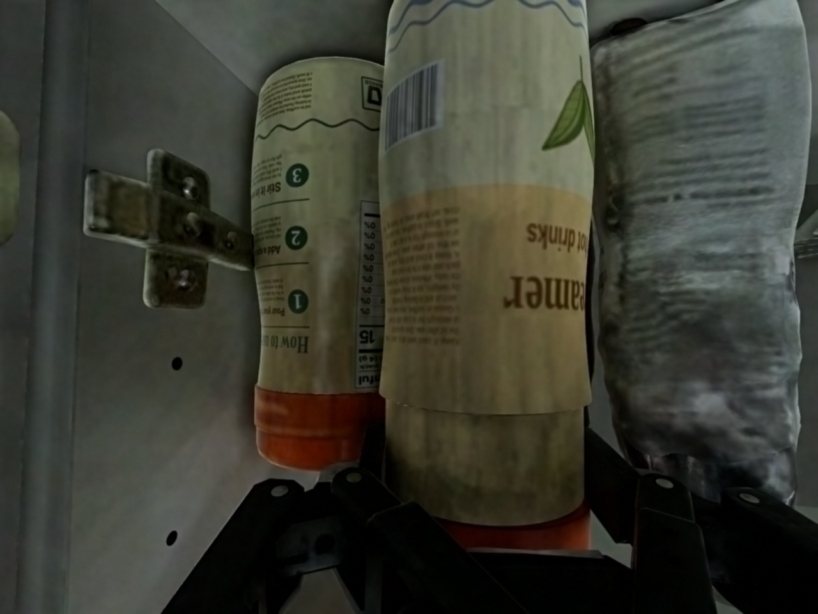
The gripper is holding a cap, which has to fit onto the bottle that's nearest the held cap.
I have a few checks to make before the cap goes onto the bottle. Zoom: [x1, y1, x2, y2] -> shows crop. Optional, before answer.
[340, 264, 690, 614]
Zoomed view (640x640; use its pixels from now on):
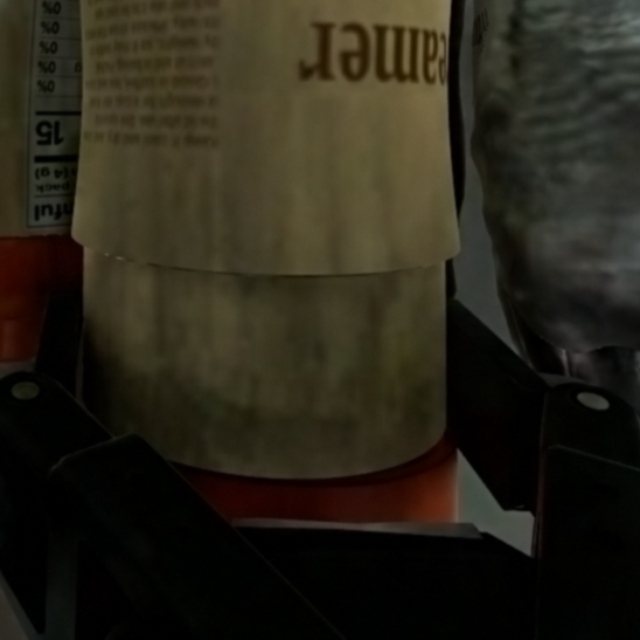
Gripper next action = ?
Tilt the cap's tail end 5° away from the camera, pivoting on its leading end. Move the cap 6.4 mm toward the camera. Then push it straight on.
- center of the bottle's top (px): (258, 390)
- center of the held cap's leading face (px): (258, 404)
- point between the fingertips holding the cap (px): (245, 321)
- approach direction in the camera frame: [0.01, -1.00, 0.04]
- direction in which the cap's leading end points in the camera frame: [0.04, -0.99, 0.12]
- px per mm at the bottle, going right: 5.2
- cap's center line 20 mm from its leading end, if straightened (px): (258, 505)
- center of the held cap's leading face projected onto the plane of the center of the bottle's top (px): (258, 378)
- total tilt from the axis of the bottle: 5°
